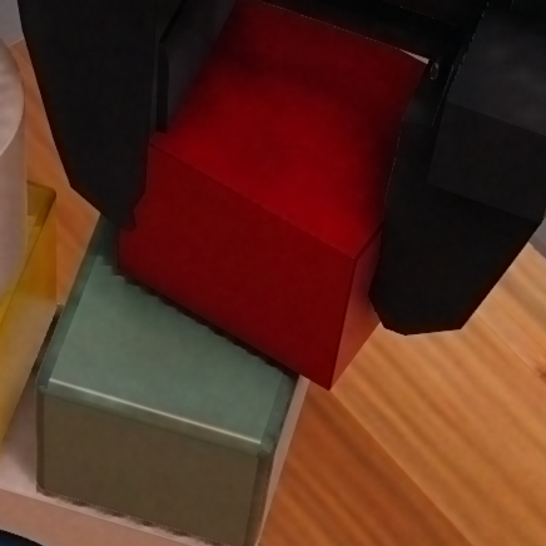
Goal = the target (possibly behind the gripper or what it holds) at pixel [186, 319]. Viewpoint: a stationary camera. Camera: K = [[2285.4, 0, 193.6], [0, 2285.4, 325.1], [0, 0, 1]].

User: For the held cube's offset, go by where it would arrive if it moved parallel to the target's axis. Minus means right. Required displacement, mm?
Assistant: 10.8 mm
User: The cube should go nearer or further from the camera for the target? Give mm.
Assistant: Nearer, 10.9 mm.
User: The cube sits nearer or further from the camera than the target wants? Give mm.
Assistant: Further, 10.9 mm.
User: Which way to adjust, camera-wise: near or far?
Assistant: Near.
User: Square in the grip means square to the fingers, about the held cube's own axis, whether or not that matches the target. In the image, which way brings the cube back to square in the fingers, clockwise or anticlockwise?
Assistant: anticlockwise
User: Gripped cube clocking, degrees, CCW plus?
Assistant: -11°
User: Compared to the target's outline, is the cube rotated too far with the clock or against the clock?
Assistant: with
